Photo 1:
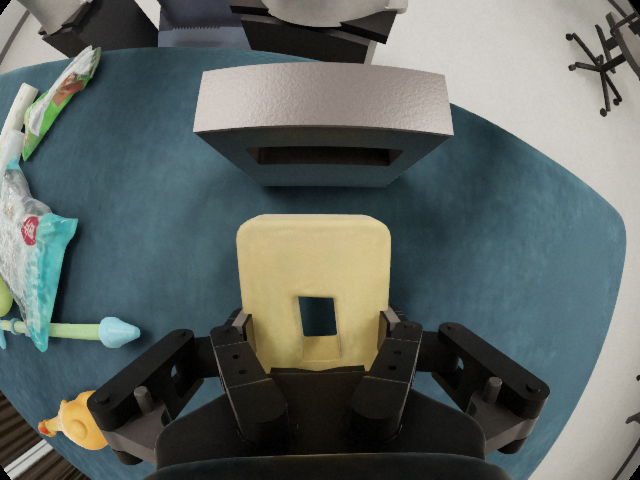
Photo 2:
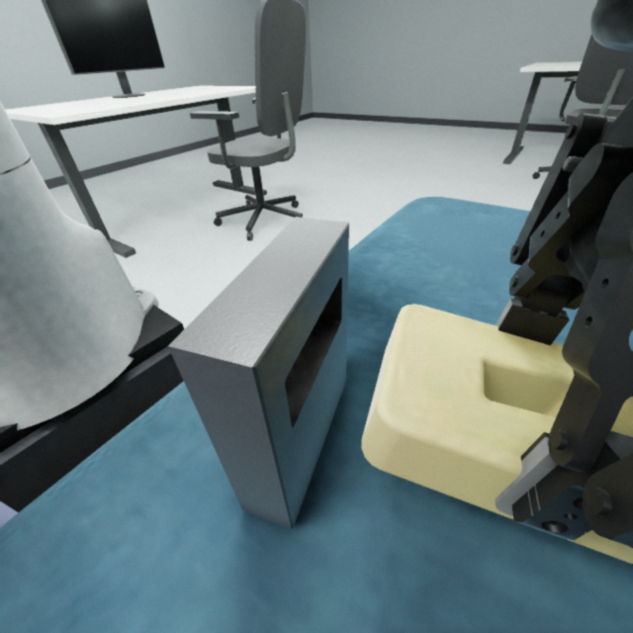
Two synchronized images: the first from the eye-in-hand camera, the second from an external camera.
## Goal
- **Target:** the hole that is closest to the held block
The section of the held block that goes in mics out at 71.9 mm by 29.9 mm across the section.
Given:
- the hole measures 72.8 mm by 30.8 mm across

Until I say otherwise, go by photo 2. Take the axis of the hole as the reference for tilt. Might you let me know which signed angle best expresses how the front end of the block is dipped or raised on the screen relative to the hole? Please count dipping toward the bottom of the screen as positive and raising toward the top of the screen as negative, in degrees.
-6°

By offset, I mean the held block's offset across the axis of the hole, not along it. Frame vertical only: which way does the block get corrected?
Toward the top

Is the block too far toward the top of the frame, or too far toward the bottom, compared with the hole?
Too far toward the bottom

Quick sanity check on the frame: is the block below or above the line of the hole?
Below

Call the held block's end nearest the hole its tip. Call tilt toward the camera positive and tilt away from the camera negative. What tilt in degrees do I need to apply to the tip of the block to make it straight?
-7°

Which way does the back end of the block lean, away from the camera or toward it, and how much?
Away from the camera, 7 degrees.

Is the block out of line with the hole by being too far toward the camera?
Yes
